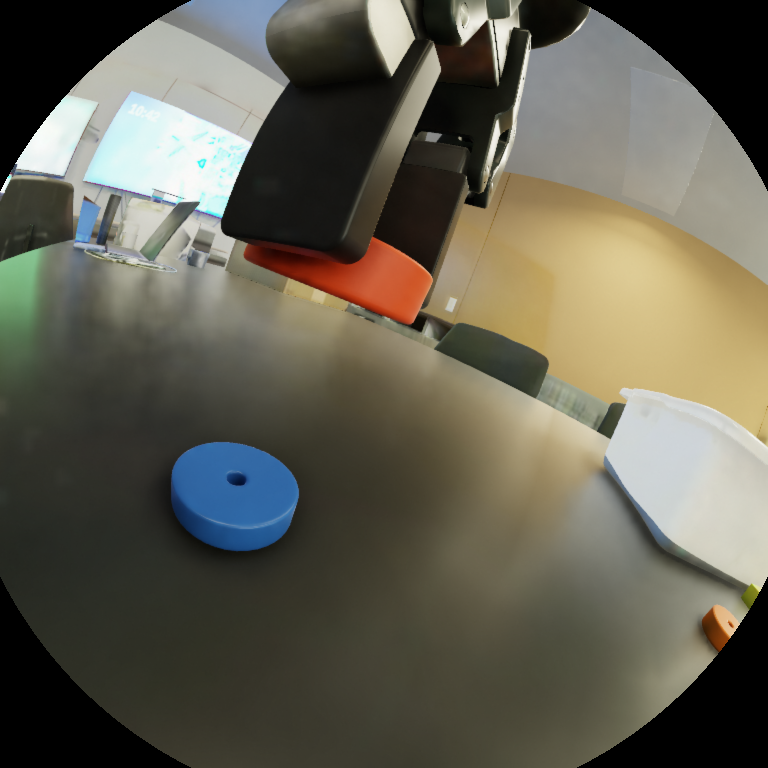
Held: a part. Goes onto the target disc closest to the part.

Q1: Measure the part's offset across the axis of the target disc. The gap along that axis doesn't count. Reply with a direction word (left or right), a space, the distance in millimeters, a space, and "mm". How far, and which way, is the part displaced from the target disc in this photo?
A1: right 8.3 mm
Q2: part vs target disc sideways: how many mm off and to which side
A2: 8.3 mm, right
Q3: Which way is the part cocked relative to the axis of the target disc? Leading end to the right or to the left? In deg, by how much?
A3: Left, 1°
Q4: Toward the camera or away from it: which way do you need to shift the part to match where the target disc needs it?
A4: Away
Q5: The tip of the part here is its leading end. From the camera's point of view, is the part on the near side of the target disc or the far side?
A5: The near side.
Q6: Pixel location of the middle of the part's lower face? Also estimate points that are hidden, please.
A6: (327, 291)
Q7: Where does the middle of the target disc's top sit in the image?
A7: (236, 477)
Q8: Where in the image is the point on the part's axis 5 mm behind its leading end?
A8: (337, 268)
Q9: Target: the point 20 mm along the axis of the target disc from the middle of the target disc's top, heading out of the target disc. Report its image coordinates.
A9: (249, 411)
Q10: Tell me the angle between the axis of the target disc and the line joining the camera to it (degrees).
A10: 51°
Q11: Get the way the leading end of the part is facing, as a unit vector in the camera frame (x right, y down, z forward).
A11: [-0.39, 0.89, 0.23]
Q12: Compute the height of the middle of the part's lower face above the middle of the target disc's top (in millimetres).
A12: 51.1 mm
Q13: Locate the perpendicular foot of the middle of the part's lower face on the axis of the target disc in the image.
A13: (288, 278)
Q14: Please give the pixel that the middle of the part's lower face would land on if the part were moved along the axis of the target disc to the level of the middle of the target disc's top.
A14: (264, 497)
